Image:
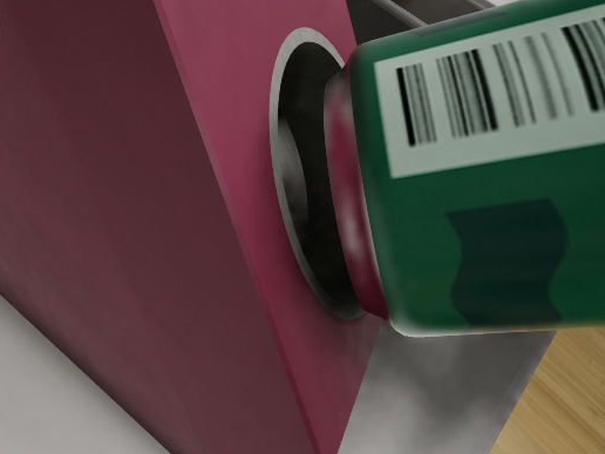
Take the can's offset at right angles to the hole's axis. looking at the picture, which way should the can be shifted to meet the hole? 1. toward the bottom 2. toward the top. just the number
2

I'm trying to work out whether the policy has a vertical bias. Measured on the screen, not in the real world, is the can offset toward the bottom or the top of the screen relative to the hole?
Bottom

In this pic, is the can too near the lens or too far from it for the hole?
Too near

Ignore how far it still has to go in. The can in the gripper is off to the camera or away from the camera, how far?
To the camera, 11.7 mm.

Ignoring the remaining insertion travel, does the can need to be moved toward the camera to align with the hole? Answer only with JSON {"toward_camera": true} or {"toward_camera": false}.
{"toward_camera": false}

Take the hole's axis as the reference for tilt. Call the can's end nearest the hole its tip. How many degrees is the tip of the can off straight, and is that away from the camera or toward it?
12°, toward the camera

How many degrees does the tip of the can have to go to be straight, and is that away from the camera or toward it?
12°, away from the camera
